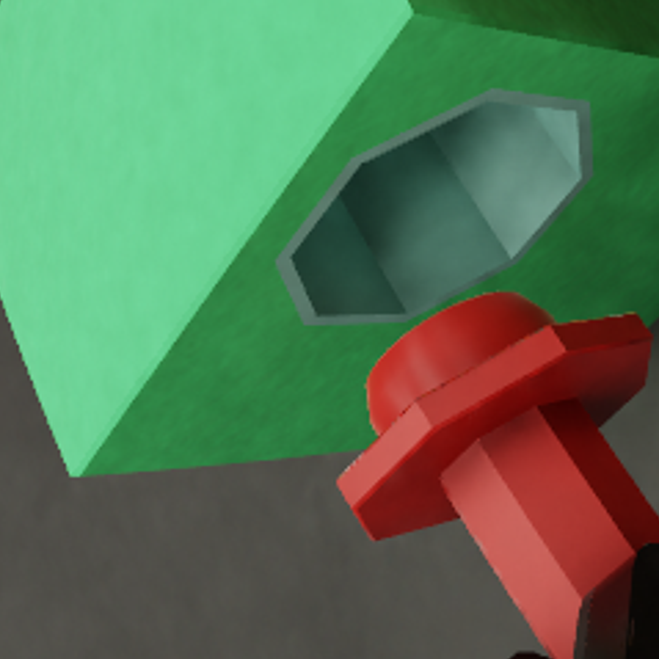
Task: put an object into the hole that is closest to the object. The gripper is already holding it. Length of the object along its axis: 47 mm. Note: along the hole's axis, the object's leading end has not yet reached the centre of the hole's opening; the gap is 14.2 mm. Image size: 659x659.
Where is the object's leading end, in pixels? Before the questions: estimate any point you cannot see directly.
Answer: (445, 344)
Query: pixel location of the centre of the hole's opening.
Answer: (443, 216)
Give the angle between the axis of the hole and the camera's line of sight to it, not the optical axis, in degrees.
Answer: 61
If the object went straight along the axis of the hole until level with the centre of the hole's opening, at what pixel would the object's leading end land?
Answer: (371, 221)
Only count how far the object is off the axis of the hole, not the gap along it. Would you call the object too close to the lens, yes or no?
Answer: Yes
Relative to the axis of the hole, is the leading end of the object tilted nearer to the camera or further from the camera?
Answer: Nearer
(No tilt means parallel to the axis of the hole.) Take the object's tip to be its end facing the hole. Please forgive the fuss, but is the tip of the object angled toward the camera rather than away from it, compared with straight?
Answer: Yes
